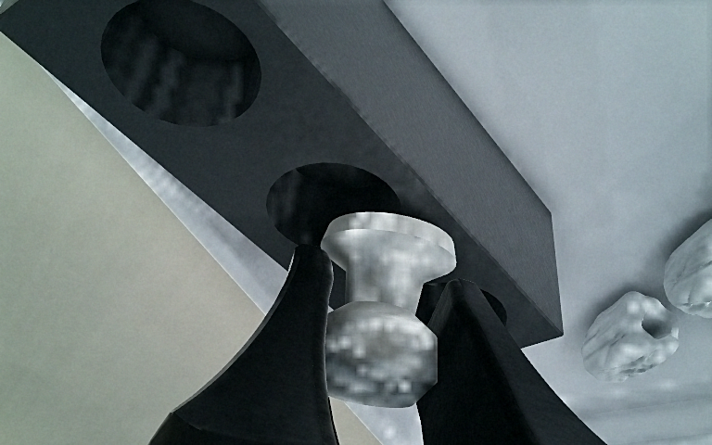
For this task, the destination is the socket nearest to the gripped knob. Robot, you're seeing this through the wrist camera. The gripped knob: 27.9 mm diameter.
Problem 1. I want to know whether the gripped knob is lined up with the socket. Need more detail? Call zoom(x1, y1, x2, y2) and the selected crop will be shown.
zoom(180, 25, 600, 445)
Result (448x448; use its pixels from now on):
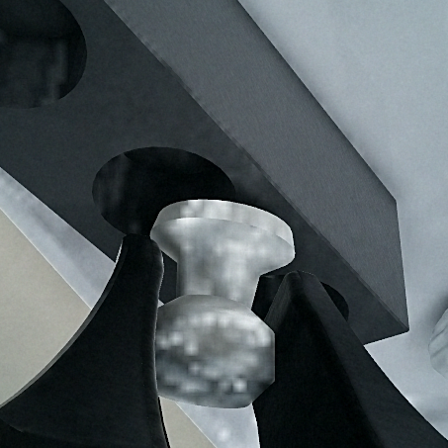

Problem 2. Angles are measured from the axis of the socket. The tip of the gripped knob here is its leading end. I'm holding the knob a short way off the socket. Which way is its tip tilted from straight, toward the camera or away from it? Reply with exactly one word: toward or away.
toward

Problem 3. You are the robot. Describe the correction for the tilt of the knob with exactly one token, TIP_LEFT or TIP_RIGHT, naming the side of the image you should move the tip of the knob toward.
TIP_LEFT

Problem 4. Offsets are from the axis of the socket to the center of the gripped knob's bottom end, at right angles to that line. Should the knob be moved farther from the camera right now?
No

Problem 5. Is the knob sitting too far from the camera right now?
Yes
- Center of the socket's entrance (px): (164, 198)
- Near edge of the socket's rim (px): (167, 147)
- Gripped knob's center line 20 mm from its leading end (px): (209, 327)
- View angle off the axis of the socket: 48°
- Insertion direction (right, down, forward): [0.08, -0.75, 0.66]
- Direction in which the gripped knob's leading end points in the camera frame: [0.15, -0.92, 0.37]
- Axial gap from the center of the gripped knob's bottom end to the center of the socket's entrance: 5.0 mm
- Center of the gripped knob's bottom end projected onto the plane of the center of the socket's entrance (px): (226, 207)
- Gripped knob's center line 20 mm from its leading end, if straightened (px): (218, 312)
